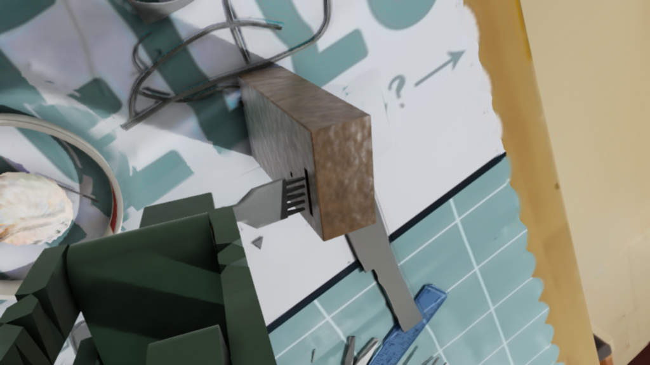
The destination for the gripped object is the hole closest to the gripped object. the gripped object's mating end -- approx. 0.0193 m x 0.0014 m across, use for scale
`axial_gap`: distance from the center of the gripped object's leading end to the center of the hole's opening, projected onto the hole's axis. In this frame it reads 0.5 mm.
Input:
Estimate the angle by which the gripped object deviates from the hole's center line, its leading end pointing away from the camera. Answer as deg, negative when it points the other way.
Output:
1
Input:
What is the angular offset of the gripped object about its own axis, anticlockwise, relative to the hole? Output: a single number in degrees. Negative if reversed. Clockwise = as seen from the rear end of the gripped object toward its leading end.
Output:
-8
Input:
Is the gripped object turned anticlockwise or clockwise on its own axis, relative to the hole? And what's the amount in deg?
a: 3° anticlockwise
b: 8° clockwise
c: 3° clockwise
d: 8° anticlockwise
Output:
b
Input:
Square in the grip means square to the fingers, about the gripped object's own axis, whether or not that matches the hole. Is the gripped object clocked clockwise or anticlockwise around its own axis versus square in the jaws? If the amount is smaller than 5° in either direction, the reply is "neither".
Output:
Clockwise
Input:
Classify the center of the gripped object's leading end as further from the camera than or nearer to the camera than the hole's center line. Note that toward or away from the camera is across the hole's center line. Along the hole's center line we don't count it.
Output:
Further
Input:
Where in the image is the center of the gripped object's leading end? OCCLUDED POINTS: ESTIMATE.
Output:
(305, 193)
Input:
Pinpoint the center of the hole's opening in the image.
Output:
(308, 192)
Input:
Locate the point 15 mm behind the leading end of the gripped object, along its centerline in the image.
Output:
(269, 204)
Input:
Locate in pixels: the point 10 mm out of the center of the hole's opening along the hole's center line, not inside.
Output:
(284, 200)
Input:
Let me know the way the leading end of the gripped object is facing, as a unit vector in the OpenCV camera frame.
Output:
[0.90, -0.27, 0.35]
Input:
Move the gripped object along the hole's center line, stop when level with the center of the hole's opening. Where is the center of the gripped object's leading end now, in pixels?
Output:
(306, 192)
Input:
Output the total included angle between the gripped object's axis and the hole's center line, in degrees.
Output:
1
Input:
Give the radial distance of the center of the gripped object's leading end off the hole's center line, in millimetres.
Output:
3.1
